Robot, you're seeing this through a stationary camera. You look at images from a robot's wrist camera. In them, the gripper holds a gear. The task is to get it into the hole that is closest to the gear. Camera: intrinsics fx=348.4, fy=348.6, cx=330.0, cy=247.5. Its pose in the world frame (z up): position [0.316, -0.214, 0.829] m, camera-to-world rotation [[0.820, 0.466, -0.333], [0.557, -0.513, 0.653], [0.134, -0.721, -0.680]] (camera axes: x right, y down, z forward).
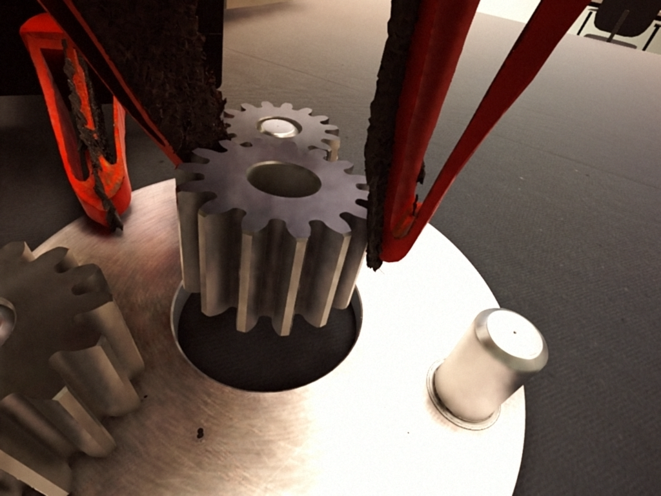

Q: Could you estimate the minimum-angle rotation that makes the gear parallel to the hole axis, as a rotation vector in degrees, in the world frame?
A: [7, 0, 0]

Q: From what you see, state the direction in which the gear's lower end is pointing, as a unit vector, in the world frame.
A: [0.01, -0.12, -0.99]

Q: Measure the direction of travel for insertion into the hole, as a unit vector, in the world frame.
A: [0.00, 0.00, -1.00]

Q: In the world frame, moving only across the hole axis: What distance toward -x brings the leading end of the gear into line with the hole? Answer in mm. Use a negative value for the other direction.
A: -0.1

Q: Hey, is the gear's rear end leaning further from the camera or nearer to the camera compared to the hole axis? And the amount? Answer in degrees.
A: 5 degrees further

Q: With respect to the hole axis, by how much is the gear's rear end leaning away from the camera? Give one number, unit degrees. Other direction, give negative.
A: 5

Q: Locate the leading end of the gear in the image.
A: (272, 268)

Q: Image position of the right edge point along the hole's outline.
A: (360, 301)

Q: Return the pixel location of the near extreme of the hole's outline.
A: (268, 391)

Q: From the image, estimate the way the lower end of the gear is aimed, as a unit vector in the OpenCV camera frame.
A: [-0.19, 0.78, 0.60]

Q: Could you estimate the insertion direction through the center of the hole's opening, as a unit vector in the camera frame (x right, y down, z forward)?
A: [-0.13, 0.72, 0.68]

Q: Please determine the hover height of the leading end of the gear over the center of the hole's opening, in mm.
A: 12.8

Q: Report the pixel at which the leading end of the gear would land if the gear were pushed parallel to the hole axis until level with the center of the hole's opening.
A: (271, 299)
